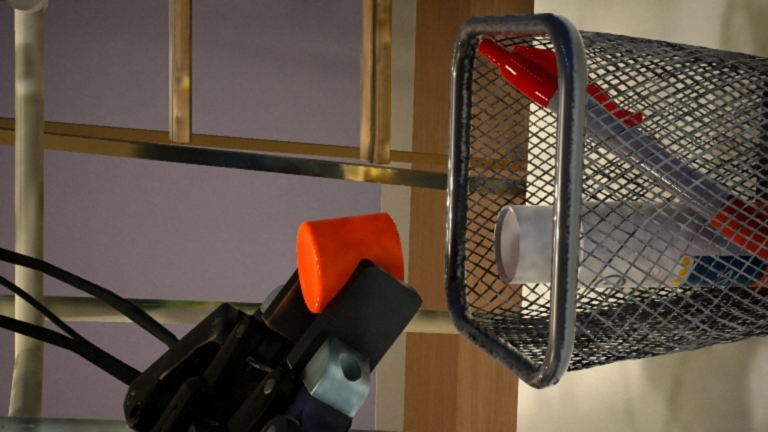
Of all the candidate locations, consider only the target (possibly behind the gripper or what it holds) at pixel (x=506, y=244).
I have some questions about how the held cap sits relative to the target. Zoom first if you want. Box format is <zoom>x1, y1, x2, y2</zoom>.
<zoom>220, 100, 520, 400</zoom>
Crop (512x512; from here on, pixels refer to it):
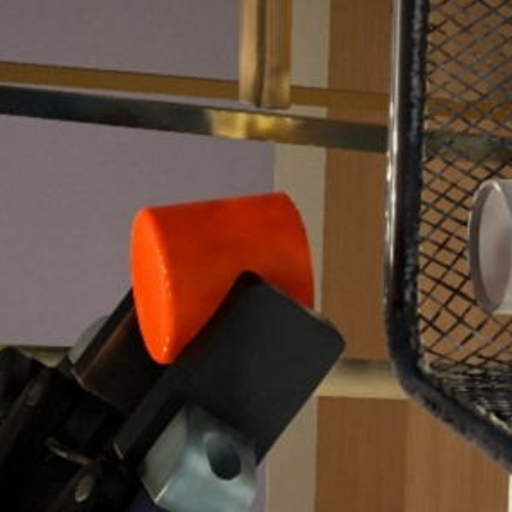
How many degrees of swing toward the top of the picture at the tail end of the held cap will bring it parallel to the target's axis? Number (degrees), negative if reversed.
6
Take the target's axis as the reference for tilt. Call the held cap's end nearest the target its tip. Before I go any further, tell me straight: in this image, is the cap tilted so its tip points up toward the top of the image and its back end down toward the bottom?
Yes
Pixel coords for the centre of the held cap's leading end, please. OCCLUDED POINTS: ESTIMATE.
(290, 269)
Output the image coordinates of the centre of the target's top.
(488, 246)
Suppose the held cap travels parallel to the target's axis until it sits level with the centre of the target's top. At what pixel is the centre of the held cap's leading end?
(487, 267)
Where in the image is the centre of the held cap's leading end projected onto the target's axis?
(290, 247)
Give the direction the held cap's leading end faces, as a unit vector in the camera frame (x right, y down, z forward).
[0.95, -0.10, 0.28]
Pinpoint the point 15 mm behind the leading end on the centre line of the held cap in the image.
(206, 279)
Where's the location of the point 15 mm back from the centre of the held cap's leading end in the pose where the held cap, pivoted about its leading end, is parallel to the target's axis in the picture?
(205, 270)
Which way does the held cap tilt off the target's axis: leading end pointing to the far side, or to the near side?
Far side
